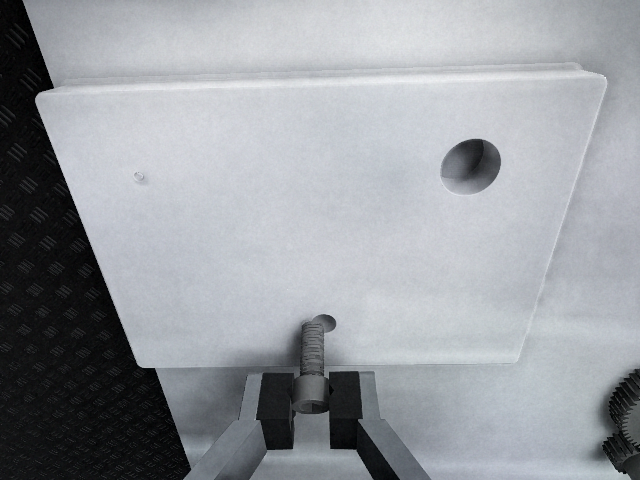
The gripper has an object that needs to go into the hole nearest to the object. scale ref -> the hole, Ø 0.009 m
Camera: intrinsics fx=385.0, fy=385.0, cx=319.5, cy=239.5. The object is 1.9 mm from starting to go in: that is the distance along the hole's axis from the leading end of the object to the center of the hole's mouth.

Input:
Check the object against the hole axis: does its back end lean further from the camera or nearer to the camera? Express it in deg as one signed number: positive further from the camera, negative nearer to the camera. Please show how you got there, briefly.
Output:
If it were straight, the object would be seen about 43° from end-on
It's seen about 60° from end-on
Its back end leans 60 - 43 = 17° further from the camera, so its leading end points nearer to the camera
Final answer: 17
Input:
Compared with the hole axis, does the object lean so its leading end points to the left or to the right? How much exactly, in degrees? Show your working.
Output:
Leading end at (312, 327)
20 mm back along its center line: (311, 381)
If it were straight, that would be at (311, 371)
The difference has a component of 0.8 px to the right
At about 3.11 px/mm, that's 0.8 / 3.11 = 0.3 mm
Its back end leans asin(0.3 / 20) = 1° that way, so its leading end points to the left
Final answer: 1 deg left
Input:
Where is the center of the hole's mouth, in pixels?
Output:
(323, 324)
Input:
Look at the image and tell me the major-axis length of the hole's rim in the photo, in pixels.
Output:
24
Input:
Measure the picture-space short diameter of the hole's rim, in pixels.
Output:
18
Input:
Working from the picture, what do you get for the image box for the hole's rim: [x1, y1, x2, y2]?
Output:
[311, 314, 335, 333]
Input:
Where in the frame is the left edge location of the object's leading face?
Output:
(301, 326)
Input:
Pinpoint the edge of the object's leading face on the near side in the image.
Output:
(313, 321)
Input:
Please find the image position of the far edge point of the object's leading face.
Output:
(312, 332)
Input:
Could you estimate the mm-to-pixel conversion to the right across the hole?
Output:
2.7
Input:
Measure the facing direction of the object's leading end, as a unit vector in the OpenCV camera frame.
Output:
[0.01, -0.73, 0.68]
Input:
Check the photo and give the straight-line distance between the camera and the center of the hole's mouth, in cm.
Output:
14.4 cm
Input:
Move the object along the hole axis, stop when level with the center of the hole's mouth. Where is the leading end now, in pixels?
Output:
(313, 323)
